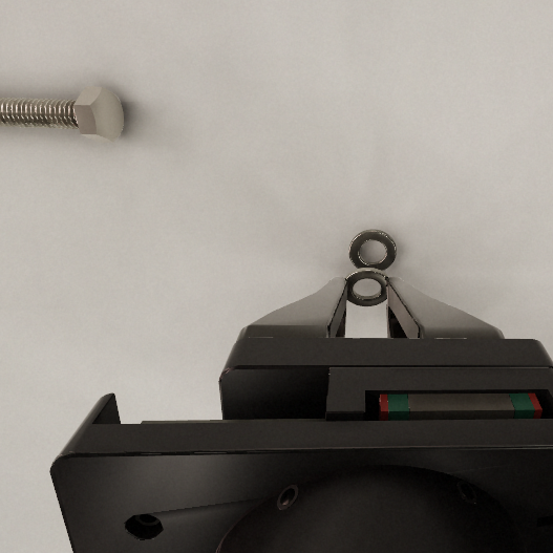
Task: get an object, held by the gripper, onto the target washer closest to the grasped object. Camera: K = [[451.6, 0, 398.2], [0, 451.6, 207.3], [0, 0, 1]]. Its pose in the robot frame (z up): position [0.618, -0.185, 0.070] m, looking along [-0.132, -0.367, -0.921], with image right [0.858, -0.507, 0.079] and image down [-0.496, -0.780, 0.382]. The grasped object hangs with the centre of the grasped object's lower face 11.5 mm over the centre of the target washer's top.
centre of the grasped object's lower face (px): (367, 285)
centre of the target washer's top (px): (372, 252)
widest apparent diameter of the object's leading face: 50 px
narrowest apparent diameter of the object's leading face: 36 px
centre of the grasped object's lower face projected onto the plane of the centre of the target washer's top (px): (366, 270)
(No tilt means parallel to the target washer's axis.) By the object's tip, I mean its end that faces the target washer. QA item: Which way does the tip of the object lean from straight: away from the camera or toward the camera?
The tip leans 11.7° toward the camera.
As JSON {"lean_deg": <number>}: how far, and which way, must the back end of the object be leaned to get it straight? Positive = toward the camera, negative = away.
{"lean_deg": 11.7}
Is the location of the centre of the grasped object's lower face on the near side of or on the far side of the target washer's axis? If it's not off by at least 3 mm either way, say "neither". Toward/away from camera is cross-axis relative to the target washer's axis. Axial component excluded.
far side
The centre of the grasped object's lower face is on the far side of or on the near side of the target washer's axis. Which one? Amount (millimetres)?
far side, 8 mm
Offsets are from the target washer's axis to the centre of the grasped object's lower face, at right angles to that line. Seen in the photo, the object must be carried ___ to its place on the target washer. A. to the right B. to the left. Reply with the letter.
A
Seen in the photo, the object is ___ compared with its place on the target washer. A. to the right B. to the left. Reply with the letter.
B
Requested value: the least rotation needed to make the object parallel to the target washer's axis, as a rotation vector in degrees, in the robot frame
[-10, 7, 0]
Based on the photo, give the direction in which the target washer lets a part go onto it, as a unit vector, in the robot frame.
[0.00, 0.00, -1.00]
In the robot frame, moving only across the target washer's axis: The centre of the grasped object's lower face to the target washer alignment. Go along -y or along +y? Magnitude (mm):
+y, 6 mm
